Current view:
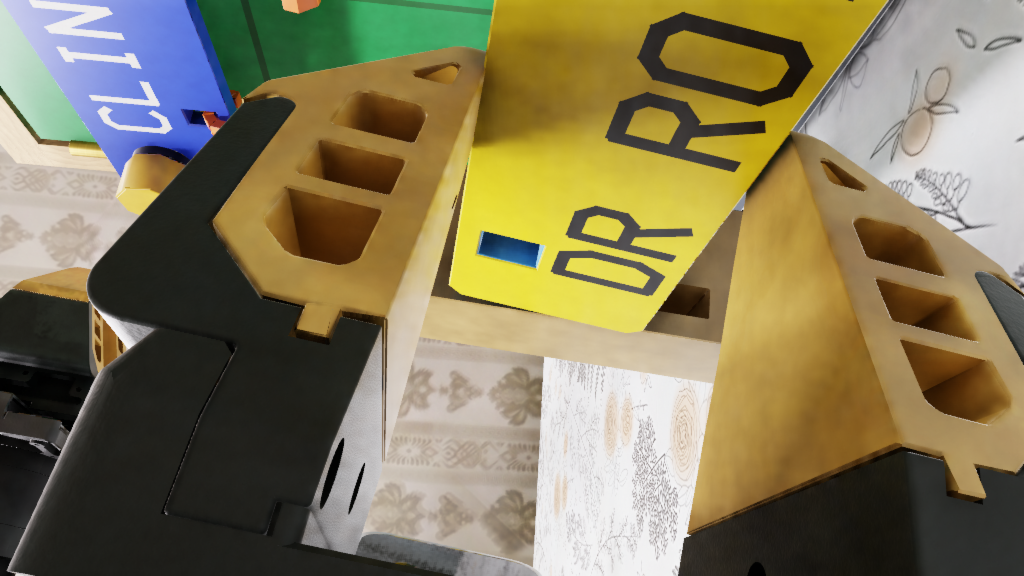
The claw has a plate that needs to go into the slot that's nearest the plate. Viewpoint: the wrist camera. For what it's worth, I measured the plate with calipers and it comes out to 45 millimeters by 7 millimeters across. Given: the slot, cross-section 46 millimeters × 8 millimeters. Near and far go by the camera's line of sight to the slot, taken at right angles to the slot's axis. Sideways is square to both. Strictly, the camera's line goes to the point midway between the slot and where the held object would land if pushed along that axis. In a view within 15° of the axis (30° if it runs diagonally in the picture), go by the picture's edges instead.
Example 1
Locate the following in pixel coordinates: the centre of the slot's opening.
[615, 288]

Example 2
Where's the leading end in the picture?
[546, 300]

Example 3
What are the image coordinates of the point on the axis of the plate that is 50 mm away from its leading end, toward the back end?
[600, 175]

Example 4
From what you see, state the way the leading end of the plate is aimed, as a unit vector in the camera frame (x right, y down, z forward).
[-0.15, 0.45, 0.88]

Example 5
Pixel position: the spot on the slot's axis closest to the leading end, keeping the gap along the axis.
[619, 282]

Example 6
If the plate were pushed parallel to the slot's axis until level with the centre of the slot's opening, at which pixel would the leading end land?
[544, 306]

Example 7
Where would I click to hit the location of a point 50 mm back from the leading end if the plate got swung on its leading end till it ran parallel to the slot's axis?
[587, 192]

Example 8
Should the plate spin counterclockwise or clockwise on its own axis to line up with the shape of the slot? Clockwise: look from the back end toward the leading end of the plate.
counterclockwise

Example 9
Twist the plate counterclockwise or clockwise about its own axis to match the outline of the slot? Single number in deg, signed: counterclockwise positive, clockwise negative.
4

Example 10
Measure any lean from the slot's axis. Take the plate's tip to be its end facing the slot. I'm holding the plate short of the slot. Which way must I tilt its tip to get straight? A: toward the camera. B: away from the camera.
B

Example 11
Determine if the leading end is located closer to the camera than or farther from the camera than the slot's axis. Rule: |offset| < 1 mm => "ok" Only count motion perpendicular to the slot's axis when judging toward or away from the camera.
closer

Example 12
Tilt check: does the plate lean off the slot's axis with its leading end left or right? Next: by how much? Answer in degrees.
left, 1°
